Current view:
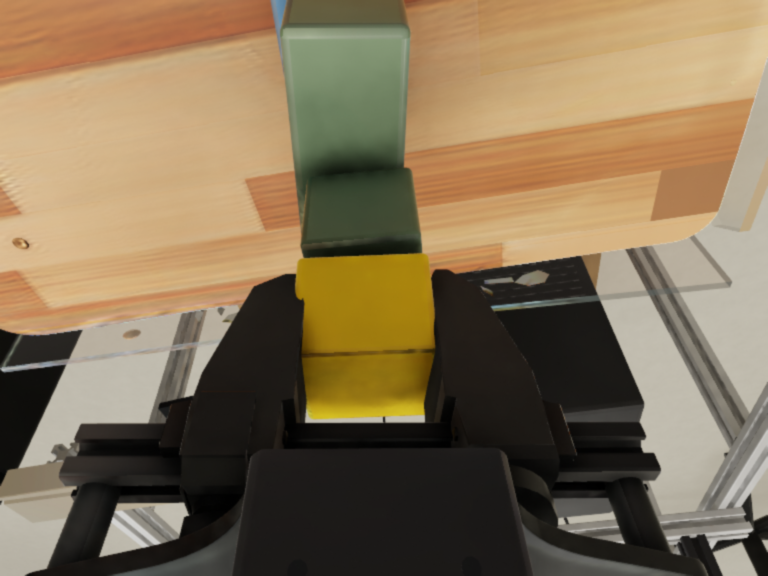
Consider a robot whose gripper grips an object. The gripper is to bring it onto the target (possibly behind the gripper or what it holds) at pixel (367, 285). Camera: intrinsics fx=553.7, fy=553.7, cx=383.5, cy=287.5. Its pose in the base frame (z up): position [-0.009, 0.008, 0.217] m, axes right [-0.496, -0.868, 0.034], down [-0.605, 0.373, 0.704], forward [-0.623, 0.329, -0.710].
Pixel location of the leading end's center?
[366, 293]
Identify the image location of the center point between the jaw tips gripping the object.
[366, 305]
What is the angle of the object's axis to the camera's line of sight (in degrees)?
52°
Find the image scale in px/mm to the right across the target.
4.0
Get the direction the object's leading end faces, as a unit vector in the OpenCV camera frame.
[-0.03, -0.78, 0.63]
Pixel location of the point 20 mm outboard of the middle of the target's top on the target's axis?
[368, 347]
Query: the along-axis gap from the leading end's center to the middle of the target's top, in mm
3.0 mm
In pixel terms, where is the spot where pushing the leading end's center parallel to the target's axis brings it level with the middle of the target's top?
[366, 285]
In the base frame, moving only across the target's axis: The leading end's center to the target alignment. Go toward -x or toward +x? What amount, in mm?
-x, 0.1 mm
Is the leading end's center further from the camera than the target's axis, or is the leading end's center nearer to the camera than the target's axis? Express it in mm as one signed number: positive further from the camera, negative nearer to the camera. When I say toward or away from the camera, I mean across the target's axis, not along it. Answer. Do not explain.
0.0
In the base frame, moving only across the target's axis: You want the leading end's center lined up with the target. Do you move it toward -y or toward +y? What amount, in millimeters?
-y, 0.2 mm
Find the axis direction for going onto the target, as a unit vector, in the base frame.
[0.00, 0.00, -1.00]
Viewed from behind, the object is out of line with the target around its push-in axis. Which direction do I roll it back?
Counterclockwise
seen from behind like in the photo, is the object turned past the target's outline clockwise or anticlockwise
clockwise
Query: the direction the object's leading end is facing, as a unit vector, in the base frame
[0.09, -0.06, -0.99]
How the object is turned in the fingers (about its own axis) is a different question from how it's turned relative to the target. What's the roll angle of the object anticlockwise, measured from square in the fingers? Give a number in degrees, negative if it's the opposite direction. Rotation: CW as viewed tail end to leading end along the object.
5
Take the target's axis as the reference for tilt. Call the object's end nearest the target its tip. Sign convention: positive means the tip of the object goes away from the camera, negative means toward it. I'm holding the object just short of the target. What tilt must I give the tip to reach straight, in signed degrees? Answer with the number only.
6
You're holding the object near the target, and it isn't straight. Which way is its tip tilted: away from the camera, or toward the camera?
toward
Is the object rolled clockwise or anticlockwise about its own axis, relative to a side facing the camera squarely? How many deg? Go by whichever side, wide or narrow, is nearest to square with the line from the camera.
Anticlockwise, 3°
